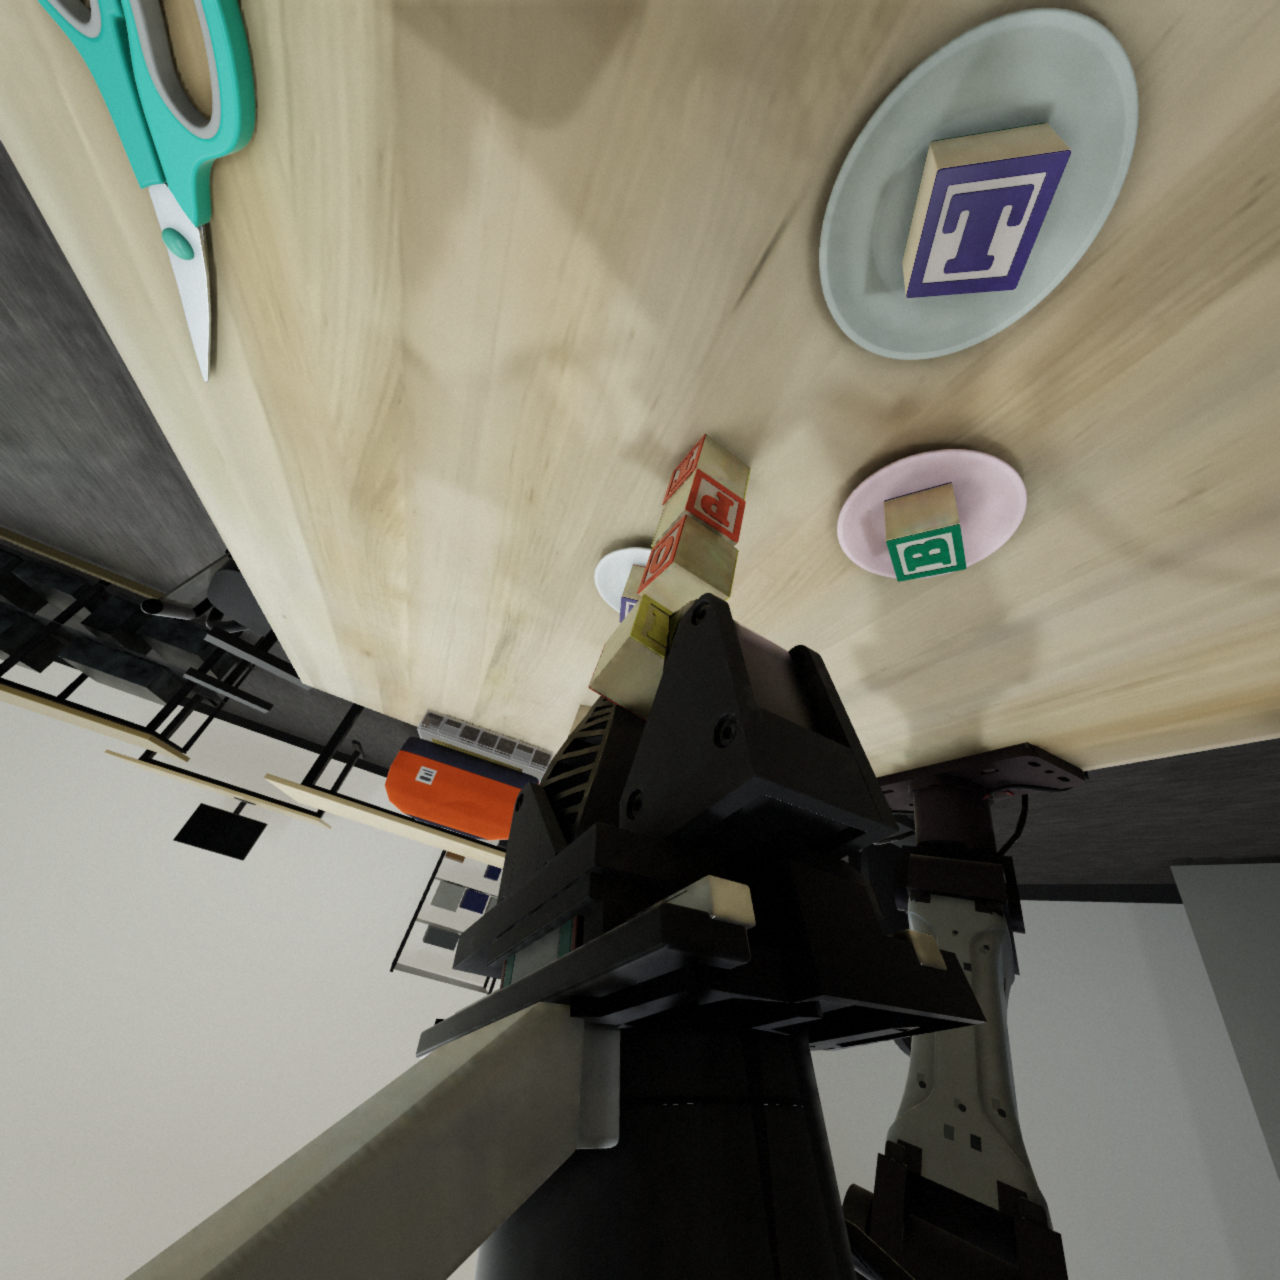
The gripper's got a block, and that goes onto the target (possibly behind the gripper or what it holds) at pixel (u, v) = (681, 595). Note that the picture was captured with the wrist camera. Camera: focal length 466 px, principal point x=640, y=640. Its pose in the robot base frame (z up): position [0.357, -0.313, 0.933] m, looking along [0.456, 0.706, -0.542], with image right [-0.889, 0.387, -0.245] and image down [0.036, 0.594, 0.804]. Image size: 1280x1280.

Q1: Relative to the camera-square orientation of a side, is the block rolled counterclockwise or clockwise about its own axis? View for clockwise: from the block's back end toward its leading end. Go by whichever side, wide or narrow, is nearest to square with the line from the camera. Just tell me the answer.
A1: Clockwise
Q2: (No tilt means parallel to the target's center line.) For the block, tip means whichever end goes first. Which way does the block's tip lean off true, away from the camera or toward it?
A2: Away
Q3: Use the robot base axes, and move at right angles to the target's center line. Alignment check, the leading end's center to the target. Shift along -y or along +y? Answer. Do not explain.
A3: +y
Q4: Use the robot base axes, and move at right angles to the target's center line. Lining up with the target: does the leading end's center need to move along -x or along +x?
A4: -x
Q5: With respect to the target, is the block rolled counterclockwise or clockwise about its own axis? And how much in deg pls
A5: Counterclockwise, 2 degrees
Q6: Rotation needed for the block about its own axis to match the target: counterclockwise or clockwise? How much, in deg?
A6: Clockwise, 2 degrees
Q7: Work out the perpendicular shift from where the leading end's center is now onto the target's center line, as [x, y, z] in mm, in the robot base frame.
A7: [-5.8, 3.5, 0.0]
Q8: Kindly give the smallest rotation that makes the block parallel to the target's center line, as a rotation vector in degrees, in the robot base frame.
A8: [-17, 12, 0]
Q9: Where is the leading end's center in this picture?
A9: x=653, y=638
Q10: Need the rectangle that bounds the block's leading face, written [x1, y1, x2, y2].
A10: [605, 593, 704, 678]
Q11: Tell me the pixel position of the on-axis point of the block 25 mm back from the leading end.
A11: x=644, y=676
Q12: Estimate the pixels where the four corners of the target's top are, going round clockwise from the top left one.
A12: x=636, y=593, x=672, y=560, x=730, y=597, x=690, y=625
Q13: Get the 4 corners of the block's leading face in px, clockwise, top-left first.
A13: x=644, y=593, x=704, y=632, x=662, y=678, x=605, y=643
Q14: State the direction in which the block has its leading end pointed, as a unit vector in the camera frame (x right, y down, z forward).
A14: [0.16, -0.56, 0.81]
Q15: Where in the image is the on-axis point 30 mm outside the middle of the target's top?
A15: x=667, y=652
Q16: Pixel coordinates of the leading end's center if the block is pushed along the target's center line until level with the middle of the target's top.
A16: x=666, y=591
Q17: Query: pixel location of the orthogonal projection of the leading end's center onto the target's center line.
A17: x=669, y=642
